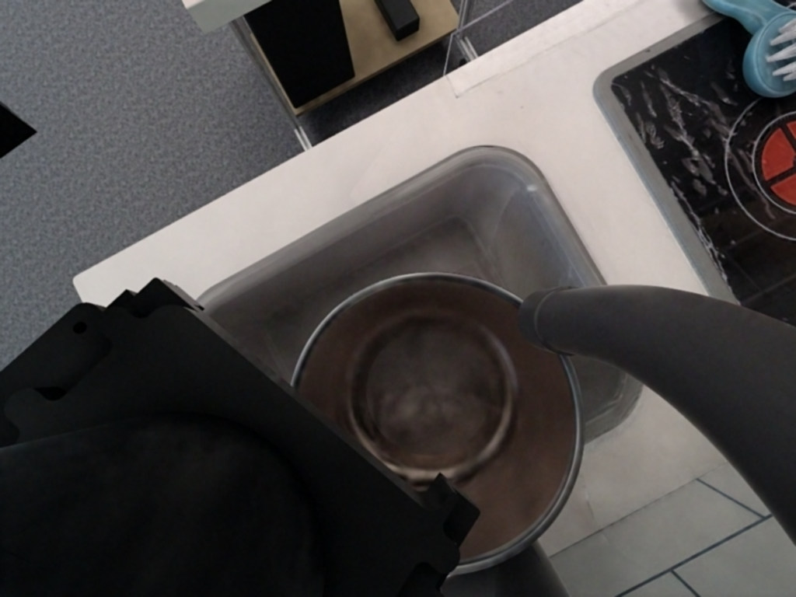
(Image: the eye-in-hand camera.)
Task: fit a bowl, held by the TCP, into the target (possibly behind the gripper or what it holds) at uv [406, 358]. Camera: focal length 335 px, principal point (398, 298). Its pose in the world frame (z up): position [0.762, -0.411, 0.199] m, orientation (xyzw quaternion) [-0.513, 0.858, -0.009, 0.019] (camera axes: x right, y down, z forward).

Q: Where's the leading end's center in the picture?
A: (427, 392)
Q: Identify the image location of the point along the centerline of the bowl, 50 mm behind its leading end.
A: (431, 420)
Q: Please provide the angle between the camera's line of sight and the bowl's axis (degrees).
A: 12.9°
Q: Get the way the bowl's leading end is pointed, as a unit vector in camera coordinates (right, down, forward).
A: [0.05, 0.05, 1.00]
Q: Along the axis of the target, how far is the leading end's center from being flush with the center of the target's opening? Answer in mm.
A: Hard to tell when looking along the axis: roughly 1 to 21 mm. A side view would settle it.
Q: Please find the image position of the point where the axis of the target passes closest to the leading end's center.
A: (406, 360)
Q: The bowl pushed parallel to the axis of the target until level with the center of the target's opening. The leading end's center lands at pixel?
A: (426, 388)
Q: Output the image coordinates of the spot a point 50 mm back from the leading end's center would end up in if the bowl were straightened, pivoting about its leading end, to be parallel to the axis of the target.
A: (435, 422)
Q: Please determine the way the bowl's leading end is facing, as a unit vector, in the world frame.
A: [-0.03, -0.02, -1.00]
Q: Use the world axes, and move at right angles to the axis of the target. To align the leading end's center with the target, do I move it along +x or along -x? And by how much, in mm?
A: +x, 20.5 mm
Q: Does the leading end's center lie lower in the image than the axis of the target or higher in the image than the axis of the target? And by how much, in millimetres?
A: lower, 17.1 mm
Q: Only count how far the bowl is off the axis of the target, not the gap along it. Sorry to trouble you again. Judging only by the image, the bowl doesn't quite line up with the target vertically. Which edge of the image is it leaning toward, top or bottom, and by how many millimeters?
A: Bottom, 17.1 mm
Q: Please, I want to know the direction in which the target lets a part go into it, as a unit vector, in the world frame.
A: [0.00, 0.00, -1.00]
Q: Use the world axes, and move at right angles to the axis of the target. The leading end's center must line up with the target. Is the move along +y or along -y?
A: +y
